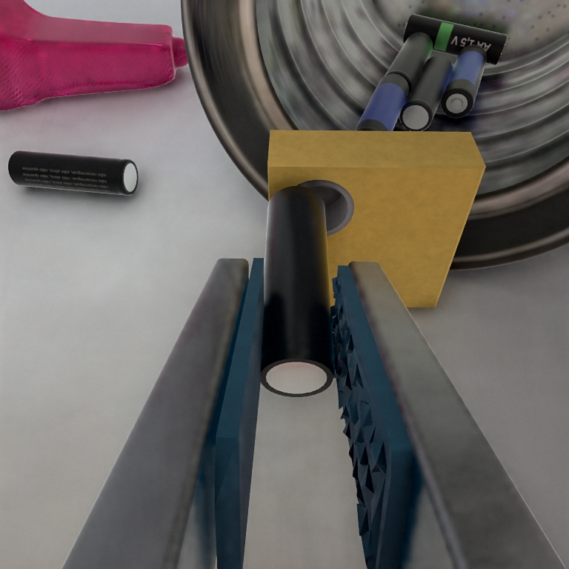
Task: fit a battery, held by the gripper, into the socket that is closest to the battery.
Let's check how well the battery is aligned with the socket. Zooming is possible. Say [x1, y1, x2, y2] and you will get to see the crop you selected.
[180, 130, 450, 400]
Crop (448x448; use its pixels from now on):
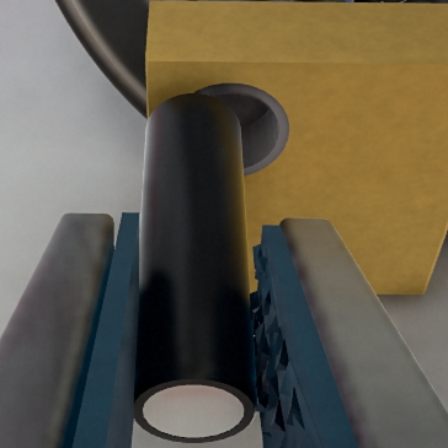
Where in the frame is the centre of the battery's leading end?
[193, 123]
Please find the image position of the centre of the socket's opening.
[228, 133]
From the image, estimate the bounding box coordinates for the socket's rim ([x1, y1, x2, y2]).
[177, 91, 279, 171]
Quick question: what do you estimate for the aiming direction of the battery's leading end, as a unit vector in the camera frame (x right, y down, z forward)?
[0.02, -0.74, 0.67]
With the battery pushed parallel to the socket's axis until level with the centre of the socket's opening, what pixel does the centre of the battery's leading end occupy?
[193, 119]
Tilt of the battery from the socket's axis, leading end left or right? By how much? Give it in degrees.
0 degrees
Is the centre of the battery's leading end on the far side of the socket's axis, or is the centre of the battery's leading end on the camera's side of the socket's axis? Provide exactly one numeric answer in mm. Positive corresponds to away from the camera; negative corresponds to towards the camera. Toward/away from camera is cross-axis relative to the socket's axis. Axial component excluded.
-3
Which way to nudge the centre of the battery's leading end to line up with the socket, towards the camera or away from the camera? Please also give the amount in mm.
3 mm away
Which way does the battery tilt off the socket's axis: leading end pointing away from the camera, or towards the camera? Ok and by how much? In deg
0 degrees
